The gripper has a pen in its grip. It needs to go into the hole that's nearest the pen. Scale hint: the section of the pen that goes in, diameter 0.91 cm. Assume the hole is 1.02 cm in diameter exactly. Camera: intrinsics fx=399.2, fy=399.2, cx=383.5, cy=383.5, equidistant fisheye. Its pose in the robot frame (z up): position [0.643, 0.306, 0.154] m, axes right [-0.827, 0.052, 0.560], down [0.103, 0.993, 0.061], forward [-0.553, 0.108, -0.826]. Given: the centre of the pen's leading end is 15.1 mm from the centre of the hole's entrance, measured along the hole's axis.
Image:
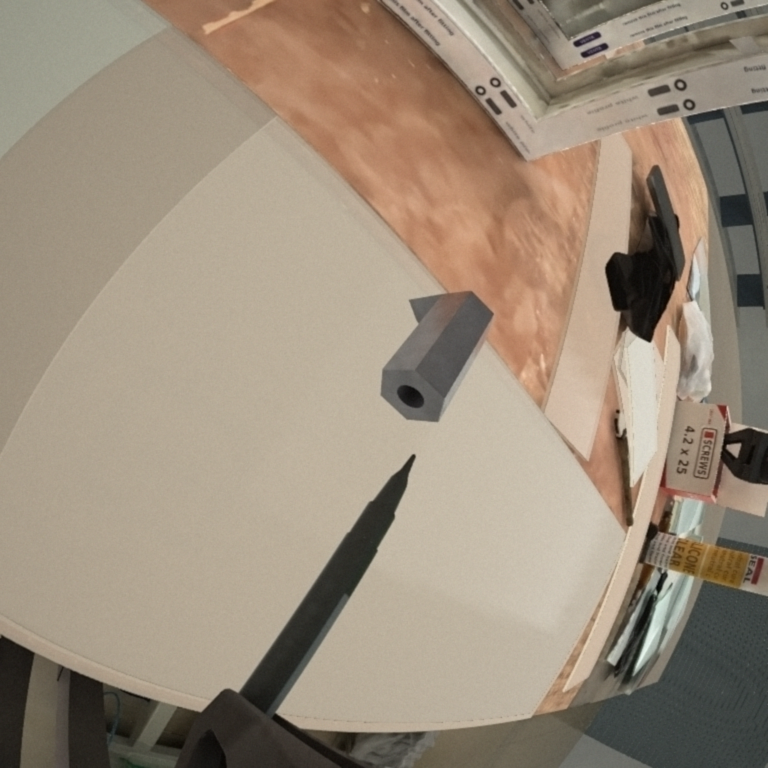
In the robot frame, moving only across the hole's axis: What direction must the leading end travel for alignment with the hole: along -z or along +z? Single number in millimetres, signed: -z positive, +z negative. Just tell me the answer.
4

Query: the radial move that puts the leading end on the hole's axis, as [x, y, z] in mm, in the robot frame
[7.2, -8.8, -3.8]

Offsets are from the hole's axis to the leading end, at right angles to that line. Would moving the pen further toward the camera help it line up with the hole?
Yes

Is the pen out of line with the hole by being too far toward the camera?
No

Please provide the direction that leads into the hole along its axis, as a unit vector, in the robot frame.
[-0.80, -0.54, -0.25]

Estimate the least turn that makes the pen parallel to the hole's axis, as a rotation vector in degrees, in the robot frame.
[-2, 2, 1]

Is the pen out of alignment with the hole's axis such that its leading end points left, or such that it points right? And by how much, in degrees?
1° left

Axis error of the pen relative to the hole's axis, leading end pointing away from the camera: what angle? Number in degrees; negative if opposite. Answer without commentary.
2

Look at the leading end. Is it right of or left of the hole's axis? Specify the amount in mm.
11 mm right

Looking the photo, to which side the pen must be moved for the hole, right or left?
Left
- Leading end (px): (415, 453)
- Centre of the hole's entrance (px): (410, 396)
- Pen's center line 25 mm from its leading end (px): (377, 516)
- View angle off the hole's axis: 53°
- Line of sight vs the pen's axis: 57°
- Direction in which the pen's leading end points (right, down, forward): [0.47, -0.62, 0.63]
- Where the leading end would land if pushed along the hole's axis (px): (435, 420)
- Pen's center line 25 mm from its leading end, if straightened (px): (375, 516)
